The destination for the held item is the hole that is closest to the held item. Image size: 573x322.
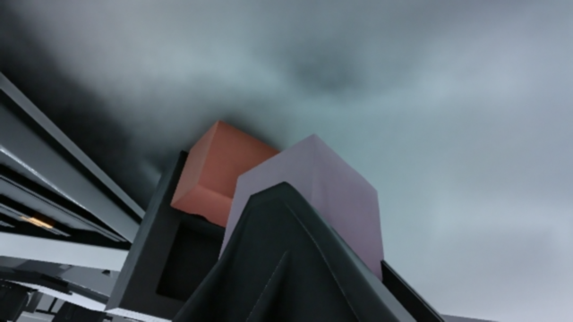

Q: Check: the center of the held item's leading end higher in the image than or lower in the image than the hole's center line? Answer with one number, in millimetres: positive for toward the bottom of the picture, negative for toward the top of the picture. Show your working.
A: Leading end at (266,241), hole at (208,263)
Gap along the axis ≈ 52.6 mm
Pushed straight in, it lands at (208,263)
Its miss has a component of 0.6 px toward the top of the picture
Scale that way ≈ 2.25 px/mm
Offset = 0.6 / 2.25 = 0.3 mm
Answer: -0.3
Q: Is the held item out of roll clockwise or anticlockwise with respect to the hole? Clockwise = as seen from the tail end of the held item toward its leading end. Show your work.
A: Across its leading end, its midline runs from (259,290) to (272,200)
Matched to the hole, that would run from (260,291) to (270,199)
So it's rolled about 3° clockwise
Answer: Clockwise
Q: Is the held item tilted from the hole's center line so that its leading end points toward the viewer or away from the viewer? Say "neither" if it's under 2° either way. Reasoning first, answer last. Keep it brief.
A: If it were straight, the held item would be seen about 32° from end-on
It's seen about 48° from end-on
Its tail end leans 48 - 32 = 16° away from the viewer, so its leading end points toward the viewer
Answer: Toward
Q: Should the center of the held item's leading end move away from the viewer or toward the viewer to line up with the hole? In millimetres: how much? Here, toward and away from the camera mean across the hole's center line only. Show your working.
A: Leading end at (266,241), hole at (208,263)
Gap along the axis ≈ 52.6 mm
Pushed straight in, it lands at (208,263)
Its miss has a component of 0.8 px toward the viewer
Scale that way ≈ 2.13 px/mm
Offset = 0.8 / 2.13 = 0.4 mm
Answer: 0.4 mm away
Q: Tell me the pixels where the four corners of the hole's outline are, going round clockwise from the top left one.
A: (183,213), (252,239), (234,315), (154,293)
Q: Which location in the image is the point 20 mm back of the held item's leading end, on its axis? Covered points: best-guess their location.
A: (312,223)
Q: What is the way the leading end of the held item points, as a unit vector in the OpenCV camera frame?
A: [-0.73, 0.40, 0.55]
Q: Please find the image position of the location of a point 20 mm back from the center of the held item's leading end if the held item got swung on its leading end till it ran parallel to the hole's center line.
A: (300,227)
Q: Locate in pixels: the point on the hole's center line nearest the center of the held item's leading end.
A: (267,241)
